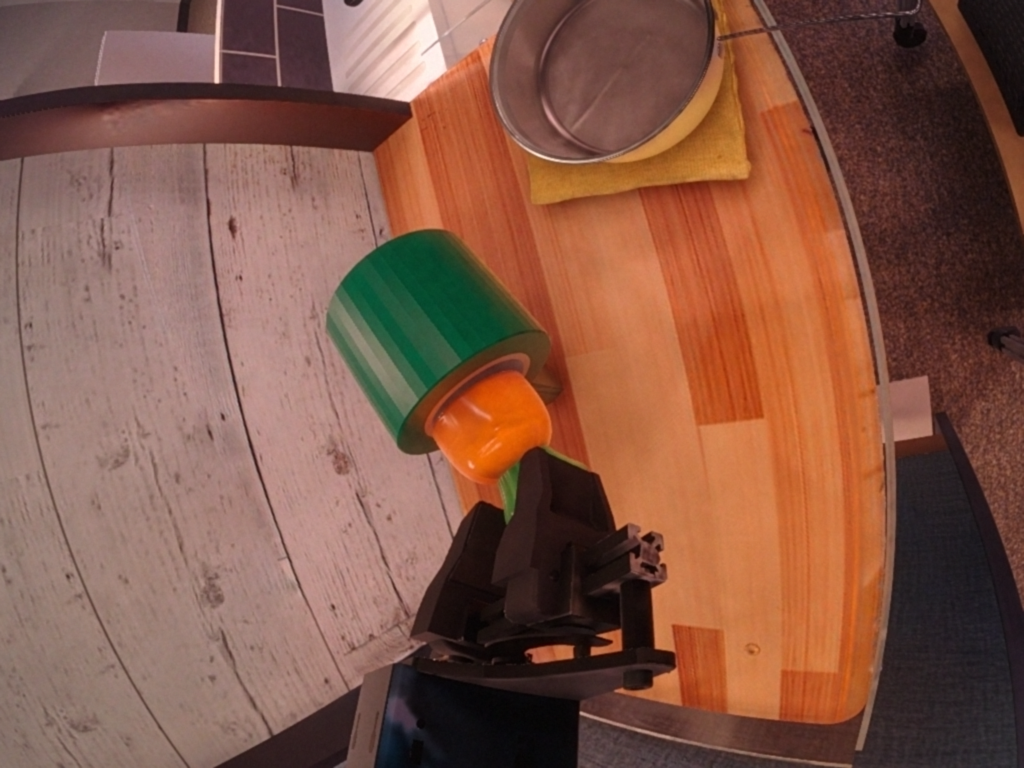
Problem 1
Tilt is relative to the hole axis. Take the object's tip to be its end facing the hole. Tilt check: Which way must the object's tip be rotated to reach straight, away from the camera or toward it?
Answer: The tip must be rotated 3° toward the camera.
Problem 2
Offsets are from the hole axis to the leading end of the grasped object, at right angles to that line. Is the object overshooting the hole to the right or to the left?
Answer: left
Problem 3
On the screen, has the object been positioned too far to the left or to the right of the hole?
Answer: It has been positioned too far to the left.
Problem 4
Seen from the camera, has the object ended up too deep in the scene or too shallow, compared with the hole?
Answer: Too deep
